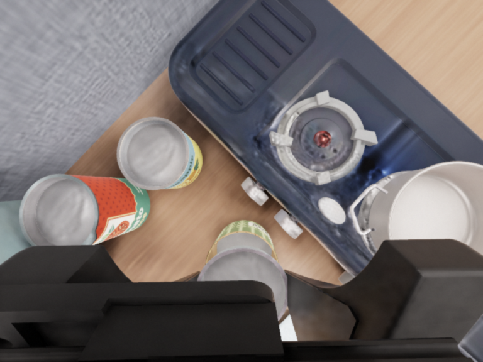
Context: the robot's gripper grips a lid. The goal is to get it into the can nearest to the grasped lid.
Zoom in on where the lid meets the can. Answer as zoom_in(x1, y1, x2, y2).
zoom_in(150, 190, 300, 340)
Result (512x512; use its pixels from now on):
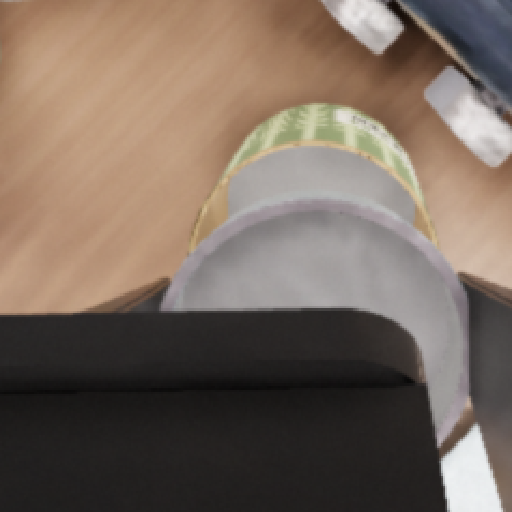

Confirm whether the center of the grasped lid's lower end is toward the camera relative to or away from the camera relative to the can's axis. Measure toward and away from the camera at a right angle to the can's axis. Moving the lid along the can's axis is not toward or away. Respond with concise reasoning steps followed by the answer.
Leading end at (314, 321), can at (313, 267)
Gap along the axis ≈ 23.9 mm
Pushed straight in, it lands at (318, 273)
Its miss has a component of 5.6 px away from the camera
Scale that way ≈ 4.04 px/mm
Offset = 5.6 / 4.04 = 1.4 mm
=> Away

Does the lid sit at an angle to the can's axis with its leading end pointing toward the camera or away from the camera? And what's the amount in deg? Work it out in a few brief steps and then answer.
If it were straight, the lid would be seen about 26° from end-on
It's seen about 32° from end-on
Its tail end leans 32 - 26 = 6° away from the camera, so its leading end points toward the camera
=> Toward, 6 degrees
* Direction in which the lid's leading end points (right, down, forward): [-0.02, -0.08, 1.00]
